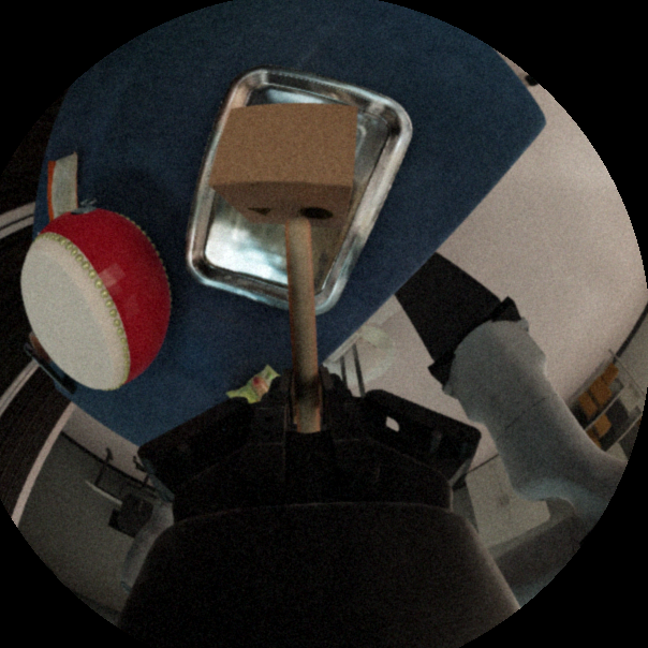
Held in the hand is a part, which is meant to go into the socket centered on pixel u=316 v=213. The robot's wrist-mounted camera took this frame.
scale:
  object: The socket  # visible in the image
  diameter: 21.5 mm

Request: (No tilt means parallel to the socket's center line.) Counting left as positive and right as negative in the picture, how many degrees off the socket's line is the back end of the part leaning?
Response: -10°
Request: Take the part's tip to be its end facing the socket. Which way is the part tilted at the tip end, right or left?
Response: Left
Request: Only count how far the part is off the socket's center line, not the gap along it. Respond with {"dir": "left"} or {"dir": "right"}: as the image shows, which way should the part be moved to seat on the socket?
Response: {"dir": "right"}
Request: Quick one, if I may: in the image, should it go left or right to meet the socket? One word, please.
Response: right
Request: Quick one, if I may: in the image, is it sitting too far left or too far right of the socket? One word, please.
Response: left
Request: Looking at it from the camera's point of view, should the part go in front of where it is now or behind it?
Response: behind
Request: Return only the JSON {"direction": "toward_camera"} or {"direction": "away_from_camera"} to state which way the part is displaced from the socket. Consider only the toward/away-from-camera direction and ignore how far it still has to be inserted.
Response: {"direction": "toward_camera"}
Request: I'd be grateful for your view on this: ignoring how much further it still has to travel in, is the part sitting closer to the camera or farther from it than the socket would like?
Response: closer
